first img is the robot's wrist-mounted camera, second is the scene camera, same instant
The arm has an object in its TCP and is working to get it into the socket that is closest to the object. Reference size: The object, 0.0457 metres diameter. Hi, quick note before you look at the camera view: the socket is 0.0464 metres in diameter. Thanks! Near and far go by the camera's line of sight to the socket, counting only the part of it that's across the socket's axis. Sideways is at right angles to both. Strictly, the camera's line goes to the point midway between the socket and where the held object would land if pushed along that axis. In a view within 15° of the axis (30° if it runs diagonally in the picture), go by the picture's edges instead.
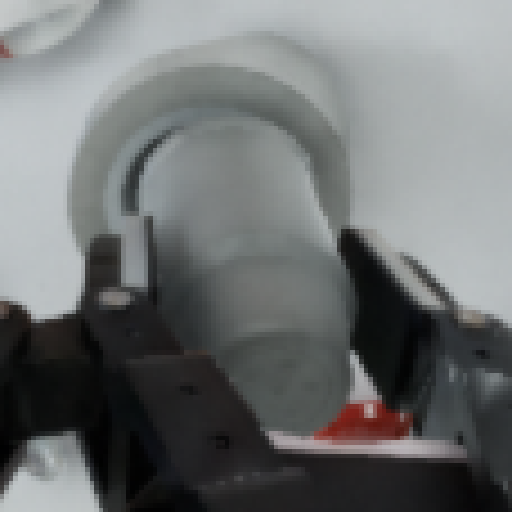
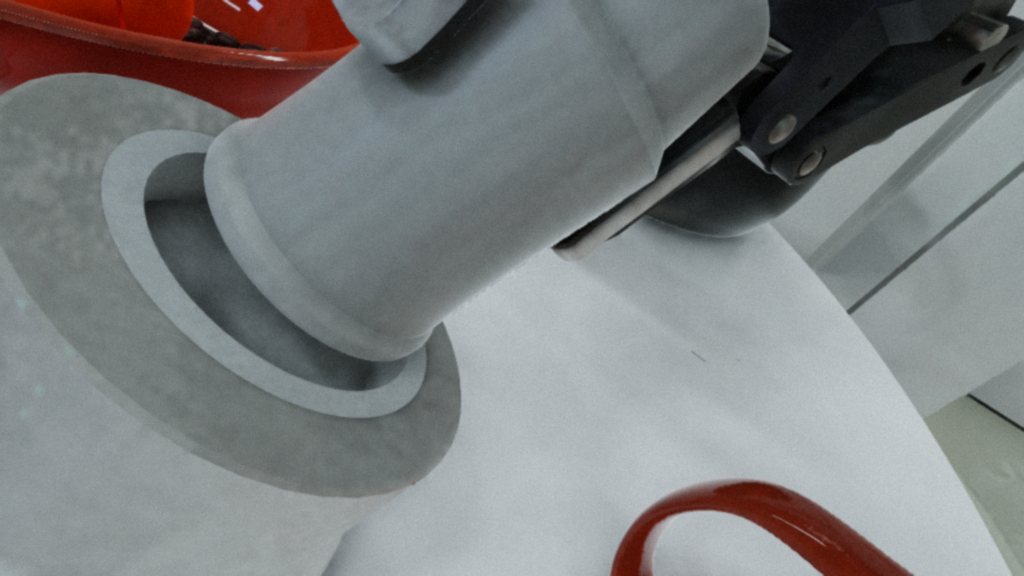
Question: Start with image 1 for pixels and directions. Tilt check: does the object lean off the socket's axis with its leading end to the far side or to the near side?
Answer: near side

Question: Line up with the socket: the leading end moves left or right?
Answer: left

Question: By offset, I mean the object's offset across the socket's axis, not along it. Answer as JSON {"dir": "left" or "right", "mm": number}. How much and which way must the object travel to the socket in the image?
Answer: {"dir": "left", "mm": 5.3}

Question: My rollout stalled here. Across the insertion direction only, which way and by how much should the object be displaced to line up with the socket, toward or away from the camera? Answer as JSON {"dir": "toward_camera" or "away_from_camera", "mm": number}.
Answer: {"dir": "away_from_camera", "mm": 3.5}

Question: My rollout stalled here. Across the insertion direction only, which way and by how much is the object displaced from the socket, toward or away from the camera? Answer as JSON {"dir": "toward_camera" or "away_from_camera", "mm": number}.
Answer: {"dir": "toward_camera", "mm": 3.5}
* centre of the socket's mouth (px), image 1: (207, 204)
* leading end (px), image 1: (225, 192)
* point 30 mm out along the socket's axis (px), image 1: (217, 257)
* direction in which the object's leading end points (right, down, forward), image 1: [0.03, -0.41, 0.91]
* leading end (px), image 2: (331, 246)
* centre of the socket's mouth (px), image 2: (304, 267)
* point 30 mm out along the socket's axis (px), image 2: (441, 142)
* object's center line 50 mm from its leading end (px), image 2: (580, 62)
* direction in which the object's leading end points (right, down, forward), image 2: [-0.82, 0.51, 0.27]
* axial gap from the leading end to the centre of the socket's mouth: 2.8 mm
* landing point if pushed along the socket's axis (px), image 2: (320, 256)
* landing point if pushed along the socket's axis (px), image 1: (224, 188)

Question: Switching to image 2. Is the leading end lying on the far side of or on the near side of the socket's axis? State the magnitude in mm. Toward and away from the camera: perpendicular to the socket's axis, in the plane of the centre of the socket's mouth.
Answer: far side, 6.3 mm

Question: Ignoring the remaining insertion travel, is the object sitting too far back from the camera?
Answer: Yes.
